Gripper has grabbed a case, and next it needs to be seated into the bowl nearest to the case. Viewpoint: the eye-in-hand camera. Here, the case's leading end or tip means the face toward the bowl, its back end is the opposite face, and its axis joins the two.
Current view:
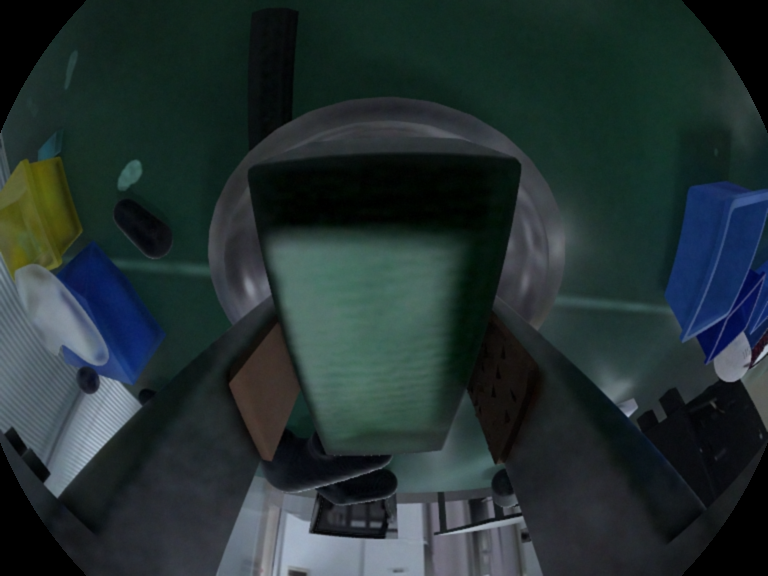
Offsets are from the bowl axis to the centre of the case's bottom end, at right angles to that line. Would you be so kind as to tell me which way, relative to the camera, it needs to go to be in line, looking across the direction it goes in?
Away from the camera

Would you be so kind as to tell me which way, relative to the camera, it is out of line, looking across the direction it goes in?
Toward the camera

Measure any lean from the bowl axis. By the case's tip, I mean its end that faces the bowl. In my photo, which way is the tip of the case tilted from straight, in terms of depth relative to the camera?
Away from the camera

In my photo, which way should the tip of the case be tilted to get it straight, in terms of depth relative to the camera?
Toward the camera
